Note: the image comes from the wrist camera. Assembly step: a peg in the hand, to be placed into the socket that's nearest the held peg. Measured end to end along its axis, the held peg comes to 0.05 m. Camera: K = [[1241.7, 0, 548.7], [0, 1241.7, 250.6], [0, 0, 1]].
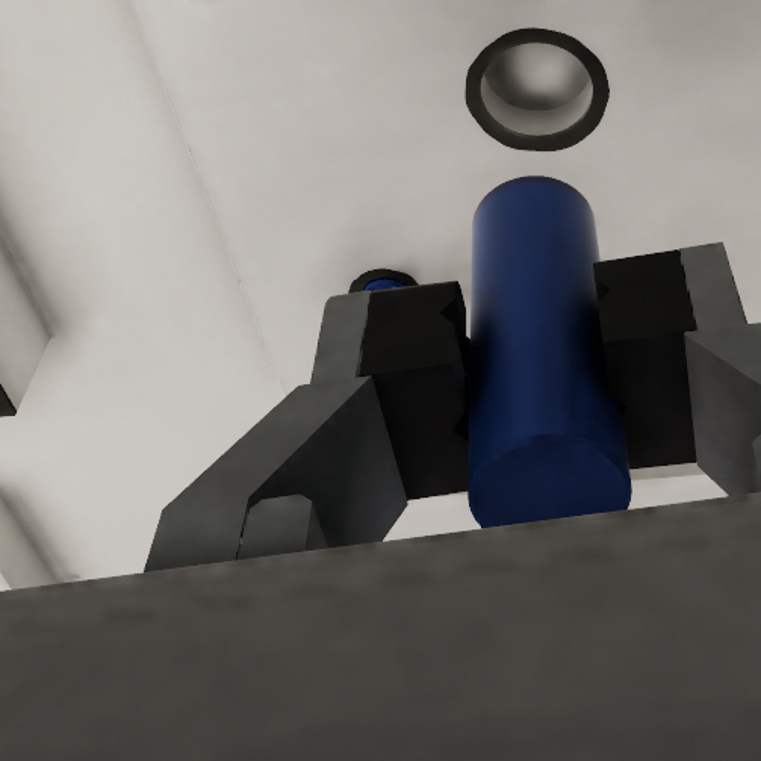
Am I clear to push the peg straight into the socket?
Not yet. Swing the peg's rear end 3 degrees left and 6 degrees away from the camera, pivoting on its leading end. Then push it straight in.
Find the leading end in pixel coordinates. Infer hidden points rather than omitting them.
[533, 226]
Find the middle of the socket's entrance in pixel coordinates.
[536, 92]
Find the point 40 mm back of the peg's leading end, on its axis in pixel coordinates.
[545, 433]
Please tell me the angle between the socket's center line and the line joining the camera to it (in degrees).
32 degrees
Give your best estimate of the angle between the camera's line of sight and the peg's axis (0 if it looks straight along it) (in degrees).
33 degrees
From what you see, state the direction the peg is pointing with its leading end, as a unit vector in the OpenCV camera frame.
[-0.04, -0.56, 0.83]
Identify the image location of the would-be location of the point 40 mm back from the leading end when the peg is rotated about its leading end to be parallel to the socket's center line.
[527, 460]
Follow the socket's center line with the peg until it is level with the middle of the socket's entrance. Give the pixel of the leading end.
[537, 91]
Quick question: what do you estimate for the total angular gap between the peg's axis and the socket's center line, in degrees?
6 degrees
